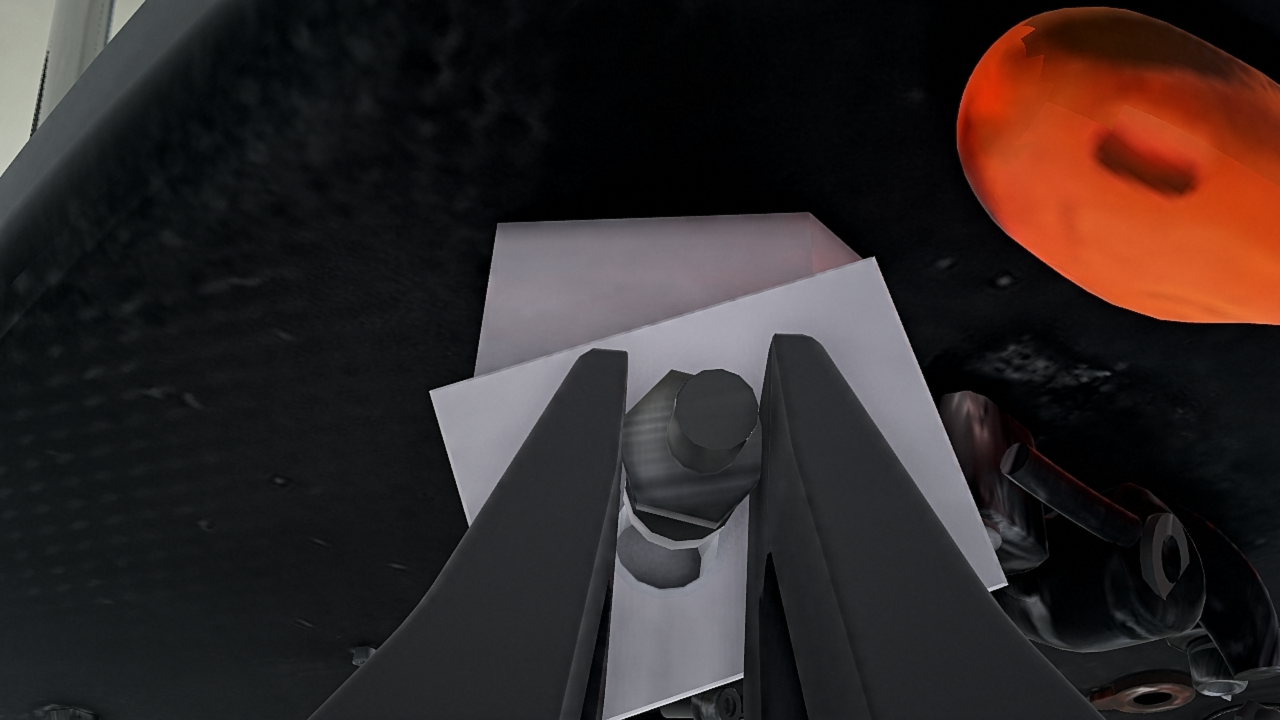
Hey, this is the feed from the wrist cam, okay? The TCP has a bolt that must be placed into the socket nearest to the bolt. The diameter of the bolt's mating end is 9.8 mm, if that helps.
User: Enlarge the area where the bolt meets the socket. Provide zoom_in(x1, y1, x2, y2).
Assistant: zoom_in(530, 370, 780, 620)
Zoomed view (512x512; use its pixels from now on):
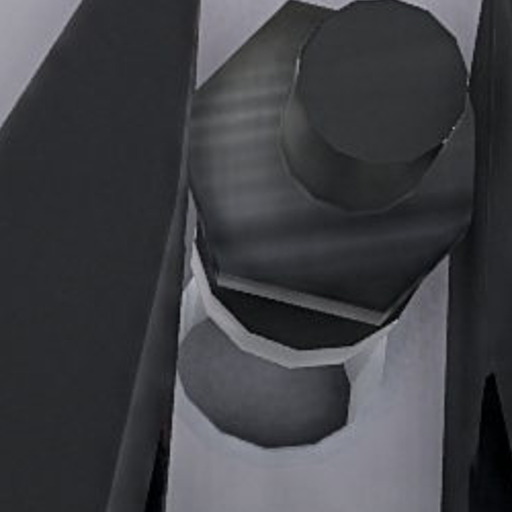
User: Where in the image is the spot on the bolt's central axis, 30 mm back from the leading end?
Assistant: [371, 98]
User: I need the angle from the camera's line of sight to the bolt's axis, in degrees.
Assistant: 11°
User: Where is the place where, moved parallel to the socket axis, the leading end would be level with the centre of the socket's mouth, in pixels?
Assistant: [284, 306]
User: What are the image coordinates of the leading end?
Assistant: [302, 258]
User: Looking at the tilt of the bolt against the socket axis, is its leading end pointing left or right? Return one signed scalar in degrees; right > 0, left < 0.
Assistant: 0
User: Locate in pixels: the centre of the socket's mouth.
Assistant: [279, 340]
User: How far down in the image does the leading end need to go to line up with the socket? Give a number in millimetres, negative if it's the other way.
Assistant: 1.6
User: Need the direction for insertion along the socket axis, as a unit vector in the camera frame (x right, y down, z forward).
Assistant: [-0.04, 0.29, 0.96]
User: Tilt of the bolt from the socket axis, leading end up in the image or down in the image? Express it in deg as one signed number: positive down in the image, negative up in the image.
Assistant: -1
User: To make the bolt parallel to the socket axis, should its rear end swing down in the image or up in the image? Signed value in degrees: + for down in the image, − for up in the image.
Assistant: -1
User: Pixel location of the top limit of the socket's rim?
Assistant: [278, 232]
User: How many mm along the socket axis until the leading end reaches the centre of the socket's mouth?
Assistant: Can't tell exactly from nearly end-on: probably 6 to 20 mm. A look from the side would settle it.
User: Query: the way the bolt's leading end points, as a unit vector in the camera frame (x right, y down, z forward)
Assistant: [-0.04, 0.28, 0.96]
